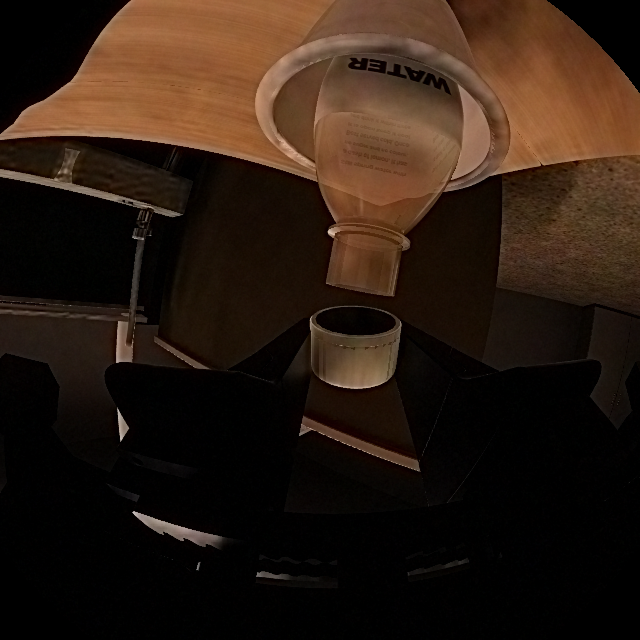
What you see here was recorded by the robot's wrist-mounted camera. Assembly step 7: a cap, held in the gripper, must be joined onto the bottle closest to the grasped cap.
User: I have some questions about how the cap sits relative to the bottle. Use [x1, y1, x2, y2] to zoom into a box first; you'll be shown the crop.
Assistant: [290, 250, 420, 380]
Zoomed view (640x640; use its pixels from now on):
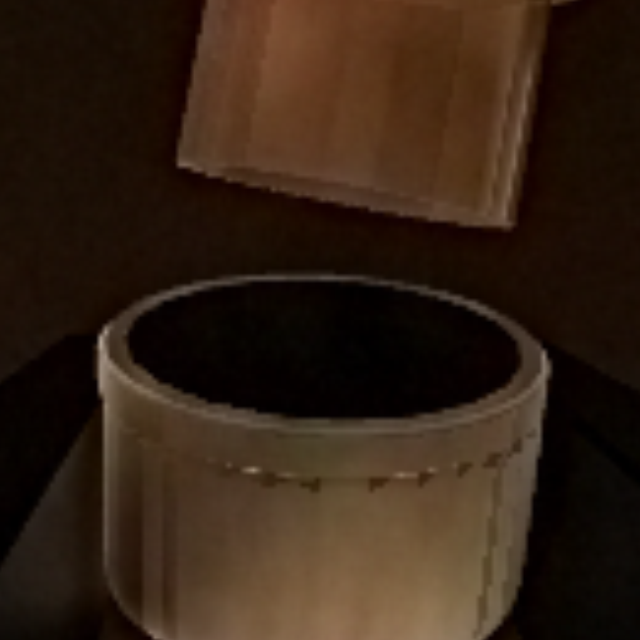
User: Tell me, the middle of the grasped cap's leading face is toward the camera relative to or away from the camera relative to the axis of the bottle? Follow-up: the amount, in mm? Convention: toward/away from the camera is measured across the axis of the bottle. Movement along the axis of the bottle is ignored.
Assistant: Unclear from this view: somewhere between 7.0 mm toward and 15.0 mm away. A closer look or another angle would help.
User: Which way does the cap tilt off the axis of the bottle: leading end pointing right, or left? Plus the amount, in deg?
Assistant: Left, 7.8°
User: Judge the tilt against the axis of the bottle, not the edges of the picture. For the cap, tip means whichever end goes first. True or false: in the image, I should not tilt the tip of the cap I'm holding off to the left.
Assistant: True
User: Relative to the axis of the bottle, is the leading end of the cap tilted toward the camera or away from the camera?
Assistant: Toward
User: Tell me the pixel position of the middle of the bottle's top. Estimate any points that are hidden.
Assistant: (344, 195)
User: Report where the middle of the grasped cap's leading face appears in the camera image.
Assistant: (324, 339)
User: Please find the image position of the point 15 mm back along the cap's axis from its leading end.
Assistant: (313, 525)
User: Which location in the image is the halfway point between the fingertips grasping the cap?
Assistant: (281, 395)
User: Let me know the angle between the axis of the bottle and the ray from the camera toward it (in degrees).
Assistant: 86.1°
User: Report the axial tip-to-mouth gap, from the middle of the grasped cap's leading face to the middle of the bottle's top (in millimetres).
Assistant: 10.4 mm
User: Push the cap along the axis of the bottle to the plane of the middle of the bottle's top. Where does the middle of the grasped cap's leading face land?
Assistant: (351, 196)
